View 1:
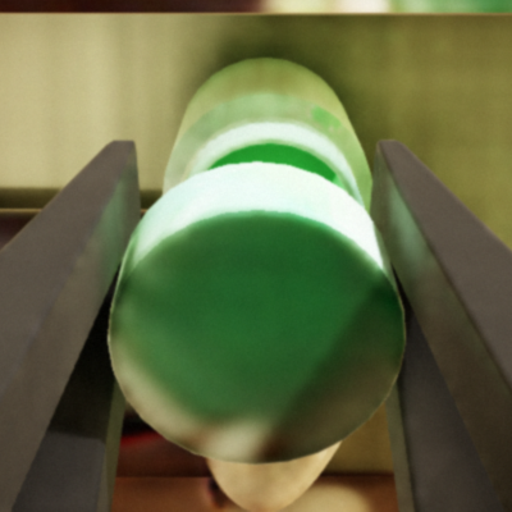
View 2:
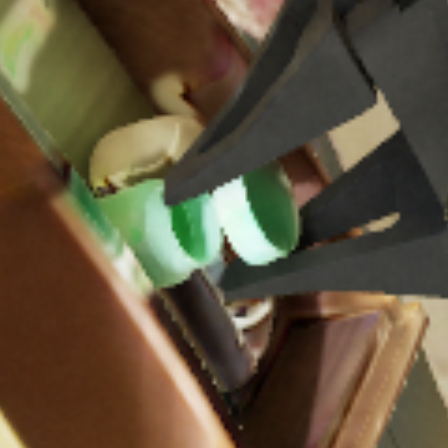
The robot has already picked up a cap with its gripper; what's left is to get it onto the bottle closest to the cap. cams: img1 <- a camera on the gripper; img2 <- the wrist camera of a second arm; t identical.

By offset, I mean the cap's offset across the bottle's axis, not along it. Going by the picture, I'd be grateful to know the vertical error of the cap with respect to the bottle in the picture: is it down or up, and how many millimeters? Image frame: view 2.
Down, 1.5 mm
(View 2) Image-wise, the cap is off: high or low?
Low
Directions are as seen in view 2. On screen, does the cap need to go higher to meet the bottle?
Yes
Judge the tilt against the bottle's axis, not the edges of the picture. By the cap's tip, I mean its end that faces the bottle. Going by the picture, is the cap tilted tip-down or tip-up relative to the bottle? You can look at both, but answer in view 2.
tip-down
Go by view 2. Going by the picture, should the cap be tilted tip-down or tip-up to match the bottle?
tip-up
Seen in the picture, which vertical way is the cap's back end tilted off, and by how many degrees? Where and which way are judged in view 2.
Up, 5°
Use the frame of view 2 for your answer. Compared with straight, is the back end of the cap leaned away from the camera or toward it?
Away from the camera
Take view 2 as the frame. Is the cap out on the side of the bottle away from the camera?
Yes
